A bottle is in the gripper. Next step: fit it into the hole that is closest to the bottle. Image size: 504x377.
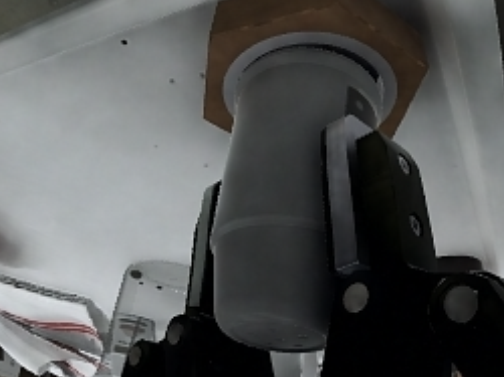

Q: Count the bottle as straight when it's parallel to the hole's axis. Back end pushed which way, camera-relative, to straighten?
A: Away from the camera.

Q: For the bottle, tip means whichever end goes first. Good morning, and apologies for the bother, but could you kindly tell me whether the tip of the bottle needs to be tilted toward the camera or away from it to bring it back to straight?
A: Toward

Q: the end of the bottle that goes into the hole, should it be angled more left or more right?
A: left

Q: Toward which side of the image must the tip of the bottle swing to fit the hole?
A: Left

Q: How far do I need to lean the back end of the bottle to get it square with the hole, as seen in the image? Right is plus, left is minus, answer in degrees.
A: 5°
